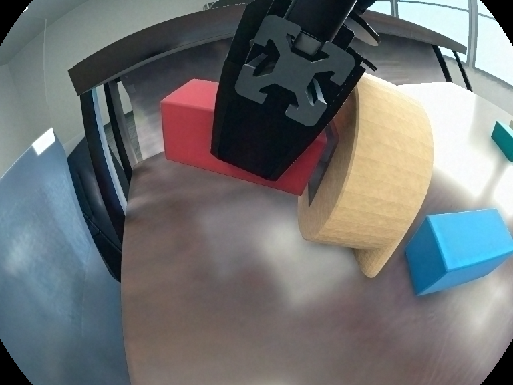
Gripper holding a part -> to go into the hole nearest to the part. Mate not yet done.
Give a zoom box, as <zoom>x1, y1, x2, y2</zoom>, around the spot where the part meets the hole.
<zoom>130, 20, 360, 250</zoom>
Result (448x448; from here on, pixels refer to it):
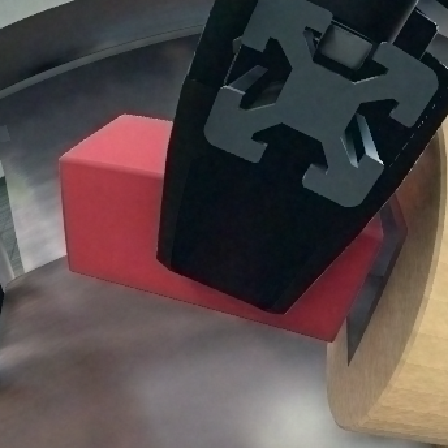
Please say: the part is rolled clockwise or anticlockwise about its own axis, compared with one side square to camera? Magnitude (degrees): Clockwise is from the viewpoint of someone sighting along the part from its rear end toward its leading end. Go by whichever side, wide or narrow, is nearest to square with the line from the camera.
31.4° clockwise
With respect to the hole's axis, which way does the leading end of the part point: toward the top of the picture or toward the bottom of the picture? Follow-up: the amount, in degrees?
4.8° down
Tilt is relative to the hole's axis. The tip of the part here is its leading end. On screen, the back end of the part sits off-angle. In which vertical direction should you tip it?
Down
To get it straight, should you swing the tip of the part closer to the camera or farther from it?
closer
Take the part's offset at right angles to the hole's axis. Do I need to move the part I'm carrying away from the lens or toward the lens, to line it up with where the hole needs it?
I need to move it away from the lens.
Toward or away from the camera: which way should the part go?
Away from the camera
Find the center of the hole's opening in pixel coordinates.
[367, 256]
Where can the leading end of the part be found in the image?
[356, 256]
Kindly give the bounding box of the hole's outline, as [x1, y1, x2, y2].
[347, 171, 399, 350]
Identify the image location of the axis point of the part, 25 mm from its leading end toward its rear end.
[244, 223]
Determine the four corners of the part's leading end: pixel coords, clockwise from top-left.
[374, 174], [389, 239], [333, 345], [335, 266]
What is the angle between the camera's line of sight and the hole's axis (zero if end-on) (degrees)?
76.7
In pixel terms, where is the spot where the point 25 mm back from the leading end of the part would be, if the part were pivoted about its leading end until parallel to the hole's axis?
[242, 232]
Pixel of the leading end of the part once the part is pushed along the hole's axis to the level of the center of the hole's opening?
[369, 259]
